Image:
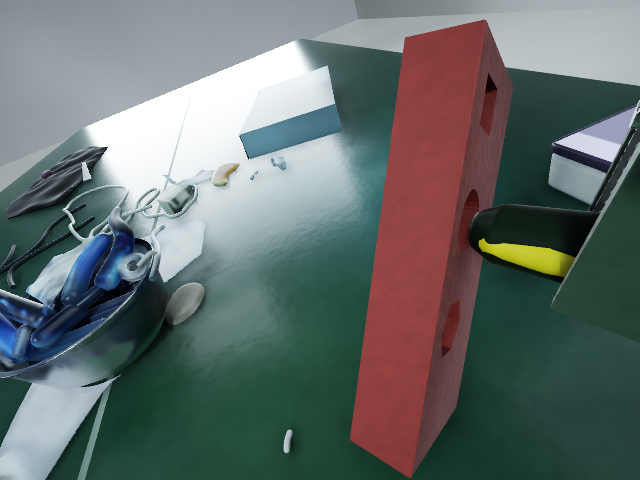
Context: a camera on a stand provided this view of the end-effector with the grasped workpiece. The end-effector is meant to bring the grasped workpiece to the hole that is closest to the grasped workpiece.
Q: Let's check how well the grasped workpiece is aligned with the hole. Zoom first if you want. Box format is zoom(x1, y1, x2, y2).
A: zoom(400, 140, 610, 350)
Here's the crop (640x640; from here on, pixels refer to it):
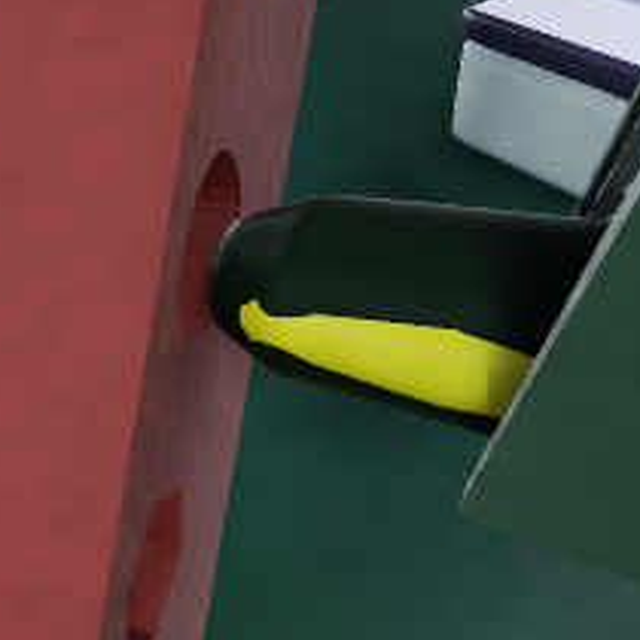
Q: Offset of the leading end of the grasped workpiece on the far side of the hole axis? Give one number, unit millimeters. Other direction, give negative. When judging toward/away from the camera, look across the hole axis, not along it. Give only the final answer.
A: 1.4
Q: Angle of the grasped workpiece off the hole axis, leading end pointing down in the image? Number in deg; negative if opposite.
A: -3
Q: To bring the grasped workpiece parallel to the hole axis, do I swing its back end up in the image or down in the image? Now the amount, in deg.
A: up, 3°
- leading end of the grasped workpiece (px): [219, 269]
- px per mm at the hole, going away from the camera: 1.9
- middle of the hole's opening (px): [211, 248]
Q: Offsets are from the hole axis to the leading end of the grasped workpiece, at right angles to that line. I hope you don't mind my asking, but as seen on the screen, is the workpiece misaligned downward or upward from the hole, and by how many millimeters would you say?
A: Downward, 2.5 mm
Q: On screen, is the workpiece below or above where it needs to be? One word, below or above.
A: below
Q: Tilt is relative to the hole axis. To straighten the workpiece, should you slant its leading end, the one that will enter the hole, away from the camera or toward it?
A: toward
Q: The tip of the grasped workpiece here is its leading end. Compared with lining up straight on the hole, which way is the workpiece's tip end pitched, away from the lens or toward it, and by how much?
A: Away from the lens, 5°
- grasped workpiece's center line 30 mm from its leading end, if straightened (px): [504, 308]
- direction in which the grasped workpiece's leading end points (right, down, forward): [-0.71, -0.22, 0.66]
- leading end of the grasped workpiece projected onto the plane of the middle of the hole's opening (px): [210, 268]
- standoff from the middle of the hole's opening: 1.1 mm
